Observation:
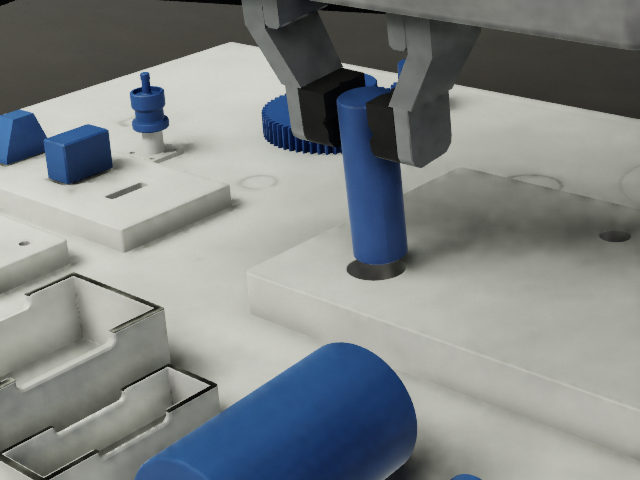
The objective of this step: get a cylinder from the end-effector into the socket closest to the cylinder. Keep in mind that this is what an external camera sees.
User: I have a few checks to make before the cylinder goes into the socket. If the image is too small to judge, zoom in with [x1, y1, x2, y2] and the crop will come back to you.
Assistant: [270, 80, 520, 330]
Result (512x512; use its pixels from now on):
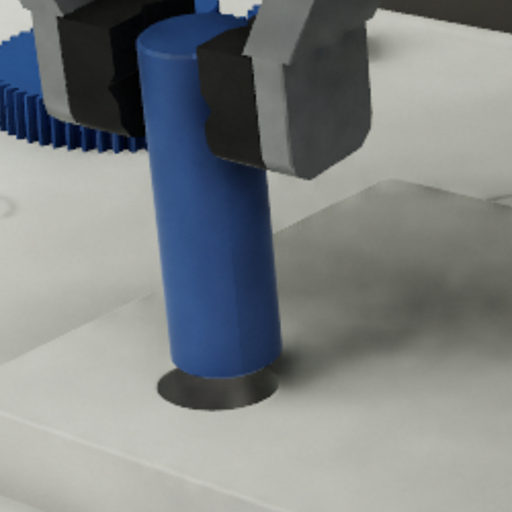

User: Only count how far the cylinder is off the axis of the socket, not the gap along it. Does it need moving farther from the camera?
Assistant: No.

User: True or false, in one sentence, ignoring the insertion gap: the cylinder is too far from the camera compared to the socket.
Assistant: True, it is too far from the camera.

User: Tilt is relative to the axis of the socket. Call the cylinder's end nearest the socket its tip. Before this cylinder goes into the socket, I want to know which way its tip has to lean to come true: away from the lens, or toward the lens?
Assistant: Toward the lens

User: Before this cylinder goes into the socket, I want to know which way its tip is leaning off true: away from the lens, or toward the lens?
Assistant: Away from the lens

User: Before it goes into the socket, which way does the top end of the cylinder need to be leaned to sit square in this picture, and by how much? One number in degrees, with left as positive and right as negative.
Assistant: -3.0°

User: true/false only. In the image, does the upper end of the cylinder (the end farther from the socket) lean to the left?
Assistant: true
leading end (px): (226, 353)
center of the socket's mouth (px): (217, 383)
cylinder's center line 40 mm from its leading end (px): (200, 94)
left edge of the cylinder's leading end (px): (170, 358)
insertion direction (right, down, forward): [0.06, 0.92, 0.40]
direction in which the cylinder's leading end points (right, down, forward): [0.11, 0.88, 0.46]
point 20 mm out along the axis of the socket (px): (211, 253)
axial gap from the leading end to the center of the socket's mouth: 3.6 mm
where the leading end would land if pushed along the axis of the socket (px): (227, 375)
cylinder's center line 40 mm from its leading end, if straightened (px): (215, 86)
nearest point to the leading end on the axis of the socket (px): (216, 360)
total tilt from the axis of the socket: 4.9°
